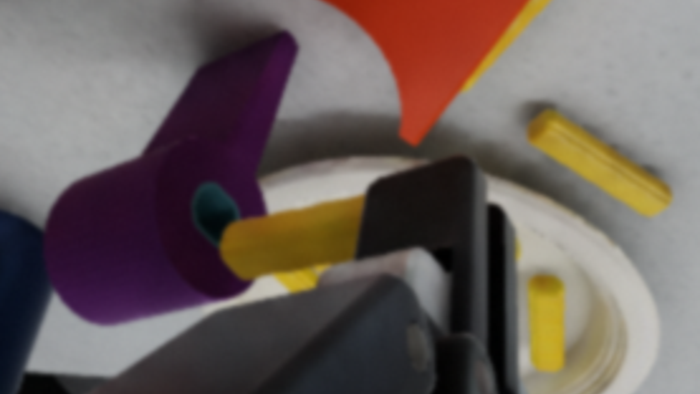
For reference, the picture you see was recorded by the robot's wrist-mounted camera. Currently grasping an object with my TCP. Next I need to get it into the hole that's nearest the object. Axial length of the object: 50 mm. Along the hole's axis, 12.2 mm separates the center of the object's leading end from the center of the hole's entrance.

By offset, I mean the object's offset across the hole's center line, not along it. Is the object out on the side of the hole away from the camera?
No
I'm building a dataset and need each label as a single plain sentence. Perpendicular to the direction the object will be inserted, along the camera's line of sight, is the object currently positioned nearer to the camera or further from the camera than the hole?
It is positioned nearer to the camera.
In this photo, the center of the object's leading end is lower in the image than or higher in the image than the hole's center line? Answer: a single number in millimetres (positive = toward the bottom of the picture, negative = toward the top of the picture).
9
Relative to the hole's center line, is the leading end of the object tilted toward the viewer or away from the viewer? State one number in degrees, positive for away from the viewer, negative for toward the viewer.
-2
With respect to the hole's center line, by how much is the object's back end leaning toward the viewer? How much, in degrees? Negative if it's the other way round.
-2
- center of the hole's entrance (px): [216, 215]
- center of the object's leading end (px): [234, 252]
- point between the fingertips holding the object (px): [439, 205]
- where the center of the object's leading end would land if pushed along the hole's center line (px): [192, 263]
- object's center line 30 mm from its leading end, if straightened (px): [348, 221]
